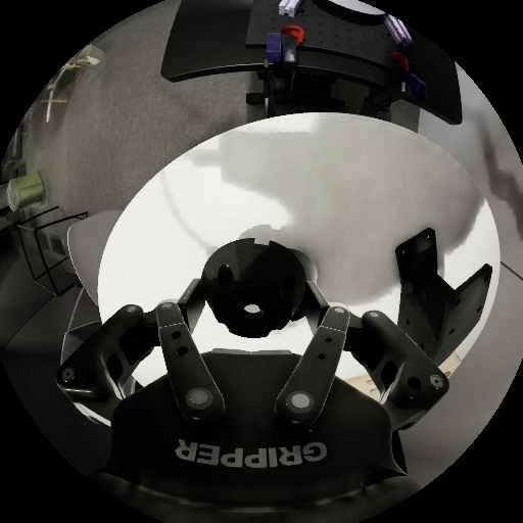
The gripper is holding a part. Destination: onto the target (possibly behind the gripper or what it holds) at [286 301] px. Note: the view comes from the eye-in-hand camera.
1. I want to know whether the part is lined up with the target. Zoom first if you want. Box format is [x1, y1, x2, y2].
[110, 170, 350, 410]
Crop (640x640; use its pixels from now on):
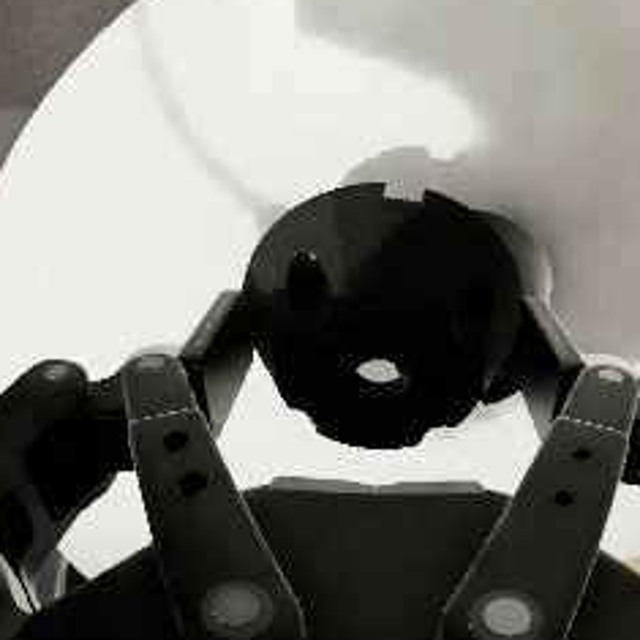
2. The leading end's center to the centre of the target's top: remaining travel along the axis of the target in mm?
14.9 mm
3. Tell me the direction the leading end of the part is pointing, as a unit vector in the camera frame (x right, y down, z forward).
[-0.02, -0.45, 0.90]
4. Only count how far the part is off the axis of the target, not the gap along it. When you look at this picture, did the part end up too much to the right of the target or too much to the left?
left
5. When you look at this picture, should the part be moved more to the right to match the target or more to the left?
right
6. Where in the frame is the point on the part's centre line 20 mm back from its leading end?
(380, 368)
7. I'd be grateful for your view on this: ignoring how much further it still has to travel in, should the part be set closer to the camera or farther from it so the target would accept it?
farther
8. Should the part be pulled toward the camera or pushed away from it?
pushed
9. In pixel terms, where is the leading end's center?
(381, 318)
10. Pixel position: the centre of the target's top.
(470, 351)
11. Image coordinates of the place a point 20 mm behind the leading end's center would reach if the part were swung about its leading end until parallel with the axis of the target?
(372, 368)
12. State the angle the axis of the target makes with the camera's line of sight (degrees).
39°
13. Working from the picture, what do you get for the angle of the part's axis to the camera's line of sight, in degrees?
35°
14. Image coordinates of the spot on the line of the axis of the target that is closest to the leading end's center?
(471, 384)
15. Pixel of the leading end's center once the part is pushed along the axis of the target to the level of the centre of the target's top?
(387, 287)
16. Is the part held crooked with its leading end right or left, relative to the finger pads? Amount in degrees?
0°
